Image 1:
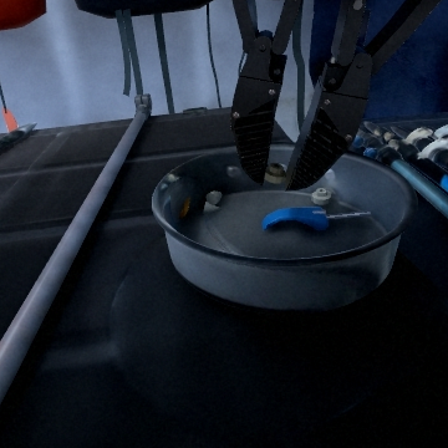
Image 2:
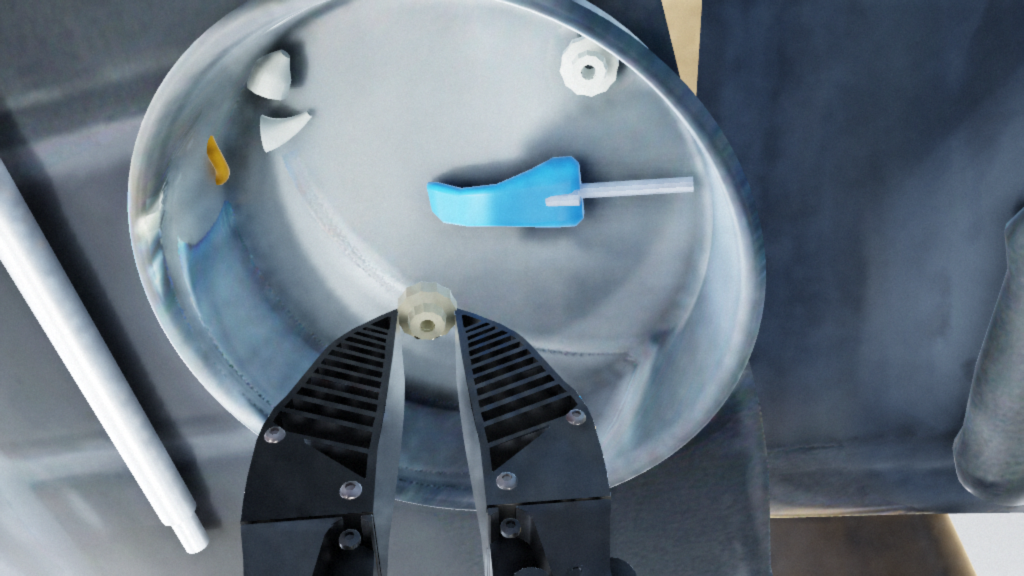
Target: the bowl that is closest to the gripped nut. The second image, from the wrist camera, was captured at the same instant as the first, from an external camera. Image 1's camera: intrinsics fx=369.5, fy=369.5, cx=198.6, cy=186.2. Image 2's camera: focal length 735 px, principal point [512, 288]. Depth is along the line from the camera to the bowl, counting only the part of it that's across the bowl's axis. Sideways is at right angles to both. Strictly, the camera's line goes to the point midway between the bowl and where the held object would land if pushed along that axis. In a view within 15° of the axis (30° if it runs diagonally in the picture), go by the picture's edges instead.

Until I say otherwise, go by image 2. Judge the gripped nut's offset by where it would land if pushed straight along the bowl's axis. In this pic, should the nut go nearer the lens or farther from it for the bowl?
Farther
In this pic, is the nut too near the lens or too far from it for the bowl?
Too near
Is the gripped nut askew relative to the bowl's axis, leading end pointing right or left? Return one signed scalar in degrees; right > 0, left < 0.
-13
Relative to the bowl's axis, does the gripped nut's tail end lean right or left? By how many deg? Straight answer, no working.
Right, 13°
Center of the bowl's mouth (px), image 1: [274, 185]
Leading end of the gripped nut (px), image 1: [273, 178]
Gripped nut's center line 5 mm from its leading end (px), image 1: [275, 171]
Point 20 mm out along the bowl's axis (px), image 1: [274, 157]
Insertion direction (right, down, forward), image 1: [0.09, 0.88, 0.46]
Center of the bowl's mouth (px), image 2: [435, 296]
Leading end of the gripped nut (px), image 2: [426, 304]
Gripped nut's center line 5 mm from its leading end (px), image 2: [427, 316]
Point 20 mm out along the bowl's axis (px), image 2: [417, 344]
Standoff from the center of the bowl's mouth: 5 mm
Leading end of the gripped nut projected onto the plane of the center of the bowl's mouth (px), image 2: [431, 292]
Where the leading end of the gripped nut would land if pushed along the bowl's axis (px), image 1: [273, 185]
